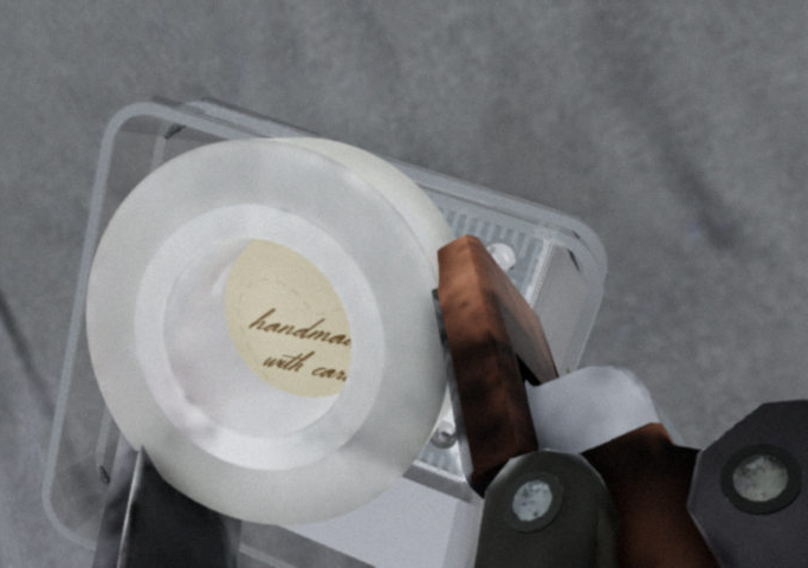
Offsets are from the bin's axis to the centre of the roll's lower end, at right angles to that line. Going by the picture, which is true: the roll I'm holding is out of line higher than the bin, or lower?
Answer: higher
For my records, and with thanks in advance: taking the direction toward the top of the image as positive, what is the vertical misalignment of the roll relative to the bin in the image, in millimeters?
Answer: +27.2 mm
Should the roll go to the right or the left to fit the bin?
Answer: It should go to the left.
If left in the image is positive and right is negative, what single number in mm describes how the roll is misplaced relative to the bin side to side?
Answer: -15.2 mm
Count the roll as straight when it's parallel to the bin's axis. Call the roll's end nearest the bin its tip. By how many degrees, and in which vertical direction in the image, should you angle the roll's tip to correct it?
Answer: 2° up
